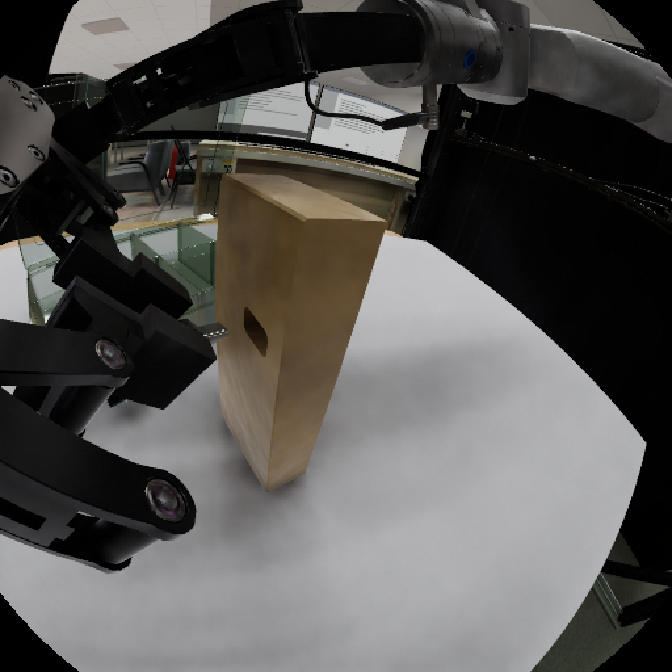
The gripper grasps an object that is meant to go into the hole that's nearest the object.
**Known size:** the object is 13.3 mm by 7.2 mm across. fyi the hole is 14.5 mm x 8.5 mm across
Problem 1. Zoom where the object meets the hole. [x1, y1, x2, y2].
[160, 260, 300, 400]
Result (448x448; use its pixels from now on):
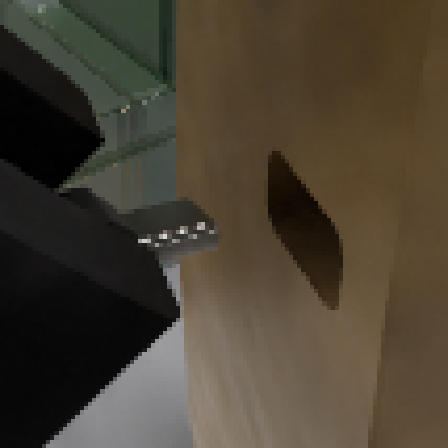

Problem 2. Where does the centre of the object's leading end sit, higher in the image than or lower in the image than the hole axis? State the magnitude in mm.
higher, 2.4 mm

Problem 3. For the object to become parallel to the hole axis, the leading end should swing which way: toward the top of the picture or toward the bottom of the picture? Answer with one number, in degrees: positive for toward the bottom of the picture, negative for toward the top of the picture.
0

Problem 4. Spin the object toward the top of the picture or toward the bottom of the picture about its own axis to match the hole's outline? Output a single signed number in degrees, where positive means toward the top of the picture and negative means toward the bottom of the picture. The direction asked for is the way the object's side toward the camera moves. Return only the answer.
-19

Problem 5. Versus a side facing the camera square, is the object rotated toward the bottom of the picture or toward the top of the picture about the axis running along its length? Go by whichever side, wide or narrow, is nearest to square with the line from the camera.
down
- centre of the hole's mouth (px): (301, 227)
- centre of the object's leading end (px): (203, 221)
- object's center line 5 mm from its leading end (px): (144, 236)
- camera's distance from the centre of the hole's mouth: 7.7 cm
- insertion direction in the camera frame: [0.77, -0.23, 0.59]
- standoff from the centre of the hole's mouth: 7.7 mm
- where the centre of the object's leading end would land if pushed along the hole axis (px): (289, 201)
